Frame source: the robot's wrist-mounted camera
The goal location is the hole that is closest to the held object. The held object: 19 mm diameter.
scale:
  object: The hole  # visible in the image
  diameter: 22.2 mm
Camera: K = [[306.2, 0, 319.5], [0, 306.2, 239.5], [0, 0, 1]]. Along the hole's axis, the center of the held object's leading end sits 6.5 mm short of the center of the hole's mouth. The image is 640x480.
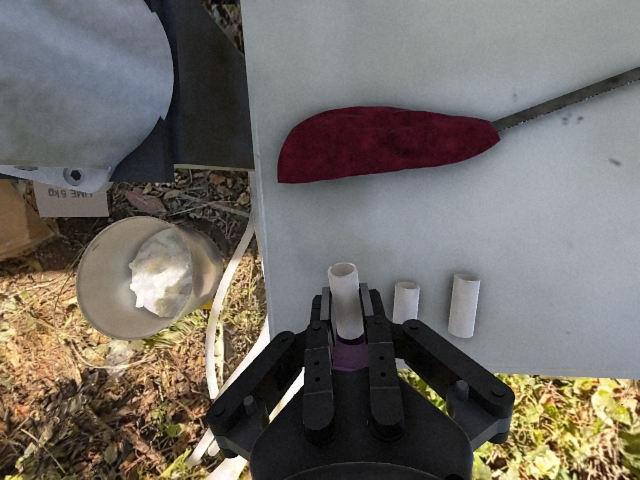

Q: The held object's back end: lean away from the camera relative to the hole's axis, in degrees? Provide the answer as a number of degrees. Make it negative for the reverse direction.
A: -13
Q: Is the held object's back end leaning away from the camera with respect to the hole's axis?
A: No
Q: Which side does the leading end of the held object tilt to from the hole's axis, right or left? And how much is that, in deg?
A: Right, 9 degrees
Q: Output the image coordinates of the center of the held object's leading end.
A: (350, 329)
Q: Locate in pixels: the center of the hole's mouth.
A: (350, 336)
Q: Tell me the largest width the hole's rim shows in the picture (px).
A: 31 px
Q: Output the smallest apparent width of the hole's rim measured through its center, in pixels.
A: 16 px
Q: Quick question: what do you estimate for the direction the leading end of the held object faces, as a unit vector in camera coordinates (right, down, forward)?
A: [0.15, 0.90, 0.41]
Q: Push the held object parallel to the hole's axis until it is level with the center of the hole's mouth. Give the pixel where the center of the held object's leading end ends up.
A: (350, 338)
